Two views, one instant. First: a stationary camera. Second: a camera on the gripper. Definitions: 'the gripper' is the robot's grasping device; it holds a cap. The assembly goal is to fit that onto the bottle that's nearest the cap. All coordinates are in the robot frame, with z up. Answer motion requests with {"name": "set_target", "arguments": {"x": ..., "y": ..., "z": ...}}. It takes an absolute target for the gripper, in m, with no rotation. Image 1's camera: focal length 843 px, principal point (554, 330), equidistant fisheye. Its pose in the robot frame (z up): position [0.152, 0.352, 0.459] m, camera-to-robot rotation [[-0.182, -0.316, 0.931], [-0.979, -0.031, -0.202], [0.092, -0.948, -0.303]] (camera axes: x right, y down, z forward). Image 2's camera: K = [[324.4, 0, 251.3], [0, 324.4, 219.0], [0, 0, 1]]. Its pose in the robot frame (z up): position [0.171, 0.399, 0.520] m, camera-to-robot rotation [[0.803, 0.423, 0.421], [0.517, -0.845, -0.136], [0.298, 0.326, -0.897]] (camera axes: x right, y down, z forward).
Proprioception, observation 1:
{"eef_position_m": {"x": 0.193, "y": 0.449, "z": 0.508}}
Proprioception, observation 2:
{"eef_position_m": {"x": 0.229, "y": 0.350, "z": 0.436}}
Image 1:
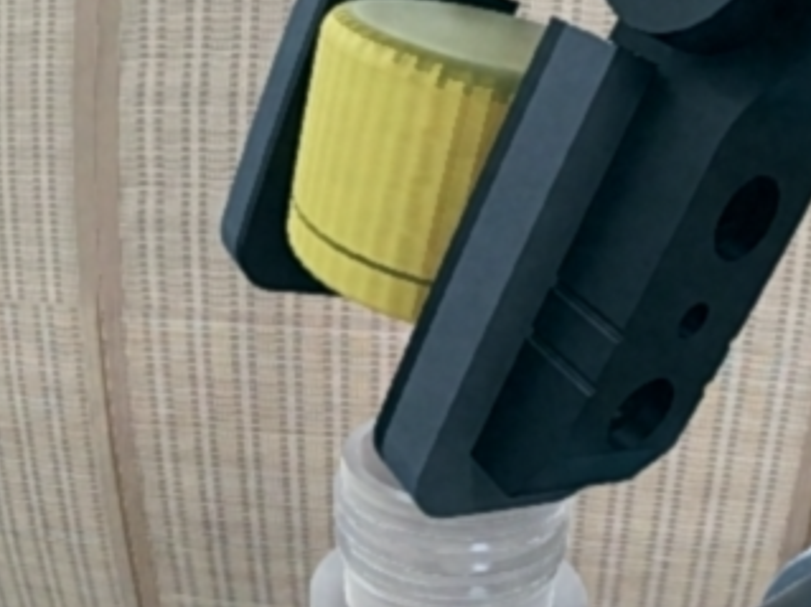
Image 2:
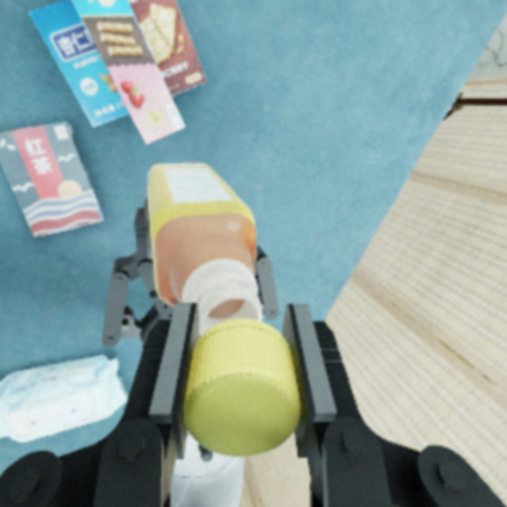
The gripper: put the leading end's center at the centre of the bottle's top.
{"name": "set_target", "arguments": {"x": 0.234, "y": 0.348, "z": 0.413}}
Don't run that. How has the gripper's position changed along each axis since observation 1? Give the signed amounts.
{"x": 0.036, "y": -0.099, "z": -0.072}
